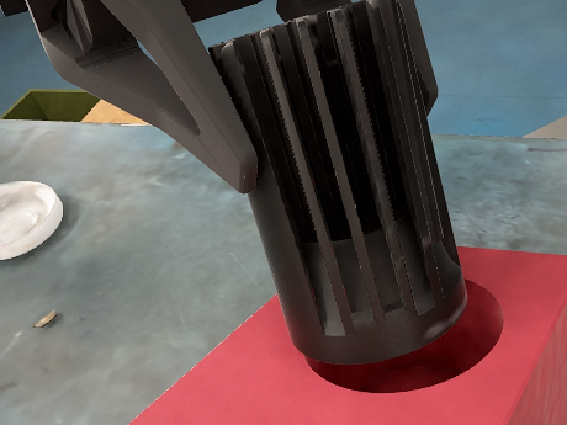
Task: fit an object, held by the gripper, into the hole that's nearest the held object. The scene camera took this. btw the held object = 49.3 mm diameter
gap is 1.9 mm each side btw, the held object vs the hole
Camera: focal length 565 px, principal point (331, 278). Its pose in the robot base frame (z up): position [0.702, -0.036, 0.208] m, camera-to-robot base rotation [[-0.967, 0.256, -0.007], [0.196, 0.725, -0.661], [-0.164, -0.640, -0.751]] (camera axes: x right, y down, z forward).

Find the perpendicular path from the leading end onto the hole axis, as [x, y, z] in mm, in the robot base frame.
[-4.6, 6.5, 2.4]
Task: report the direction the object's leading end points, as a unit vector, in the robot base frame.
[-0.03, 0.39, -0.92]
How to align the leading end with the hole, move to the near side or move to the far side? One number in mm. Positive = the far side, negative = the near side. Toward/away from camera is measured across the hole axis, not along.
-6.4
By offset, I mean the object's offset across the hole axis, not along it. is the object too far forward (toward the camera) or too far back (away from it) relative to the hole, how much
too far back, 6.4 mm
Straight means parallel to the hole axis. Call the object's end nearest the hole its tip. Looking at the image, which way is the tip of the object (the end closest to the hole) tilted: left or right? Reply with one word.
right
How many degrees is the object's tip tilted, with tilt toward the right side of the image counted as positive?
2°
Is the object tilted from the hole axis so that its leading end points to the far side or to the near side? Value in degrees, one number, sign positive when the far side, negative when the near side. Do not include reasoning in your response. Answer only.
-3
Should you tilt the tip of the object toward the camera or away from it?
away
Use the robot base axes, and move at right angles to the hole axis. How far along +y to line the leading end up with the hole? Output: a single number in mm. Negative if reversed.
+6.5
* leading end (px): (376, 310)
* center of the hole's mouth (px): (399, 324)
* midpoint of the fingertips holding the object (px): (344, 144)
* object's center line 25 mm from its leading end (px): (354, 227)
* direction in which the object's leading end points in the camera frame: [0.26, 0.87, 0.43]
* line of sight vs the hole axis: 55°
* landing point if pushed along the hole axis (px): (377, 315)
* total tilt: 4°
